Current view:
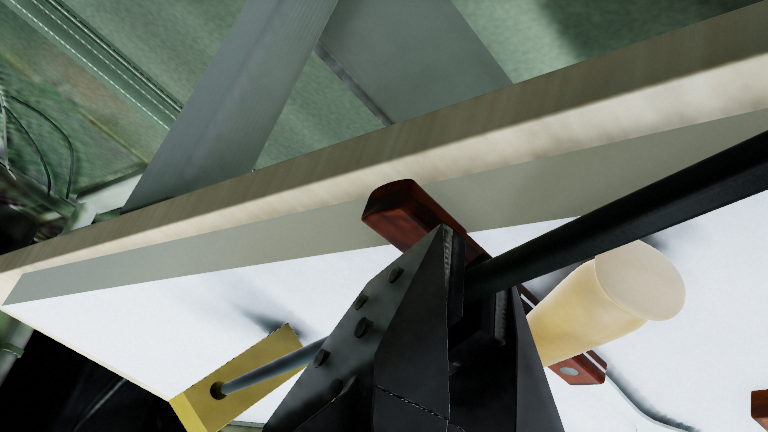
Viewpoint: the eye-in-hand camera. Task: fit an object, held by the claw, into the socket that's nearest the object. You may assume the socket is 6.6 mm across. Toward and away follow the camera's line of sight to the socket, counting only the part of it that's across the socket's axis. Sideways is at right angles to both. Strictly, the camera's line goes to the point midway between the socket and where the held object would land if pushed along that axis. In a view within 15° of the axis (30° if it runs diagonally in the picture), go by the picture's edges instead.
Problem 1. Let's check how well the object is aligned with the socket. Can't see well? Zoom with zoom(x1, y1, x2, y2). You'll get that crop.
zoom(170, 332, 270, 432)
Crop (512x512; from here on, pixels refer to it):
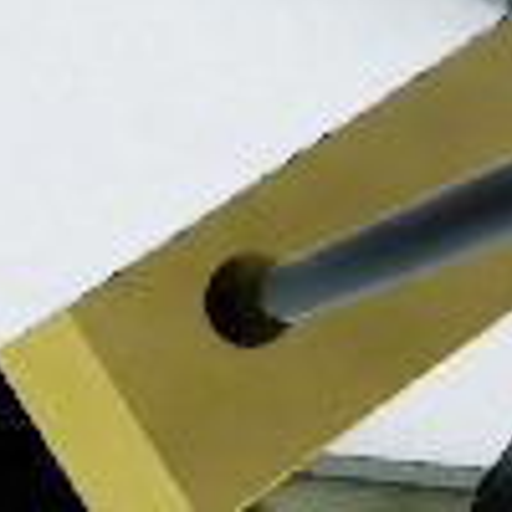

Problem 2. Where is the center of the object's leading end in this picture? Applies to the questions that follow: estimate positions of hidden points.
[283, 293]

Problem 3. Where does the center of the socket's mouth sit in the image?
[251, 299]

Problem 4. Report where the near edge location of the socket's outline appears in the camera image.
[209, 322]

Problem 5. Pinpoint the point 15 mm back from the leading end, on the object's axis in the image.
[367, 258]

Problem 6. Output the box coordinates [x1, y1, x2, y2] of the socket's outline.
[204, 252, 297, 347]

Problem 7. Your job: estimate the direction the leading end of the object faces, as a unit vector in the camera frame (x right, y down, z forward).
[-0.53, 0.34, 0.78]

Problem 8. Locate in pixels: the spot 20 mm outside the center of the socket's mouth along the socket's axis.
[334, 255]

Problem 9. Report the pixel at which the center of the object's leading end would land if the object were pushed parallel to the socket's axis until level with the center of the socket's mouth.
[227, 323]

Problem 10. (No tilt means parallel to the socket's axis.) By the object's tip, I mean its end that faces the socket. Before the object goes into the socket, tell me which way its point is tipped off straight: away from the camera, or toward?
Toward

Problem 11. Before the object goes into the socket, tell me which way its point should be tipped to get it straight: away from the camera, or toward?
Away

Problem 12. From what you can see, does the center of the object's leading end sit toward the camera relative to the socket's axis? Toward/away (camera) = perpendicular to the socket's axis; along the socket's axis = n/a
yes
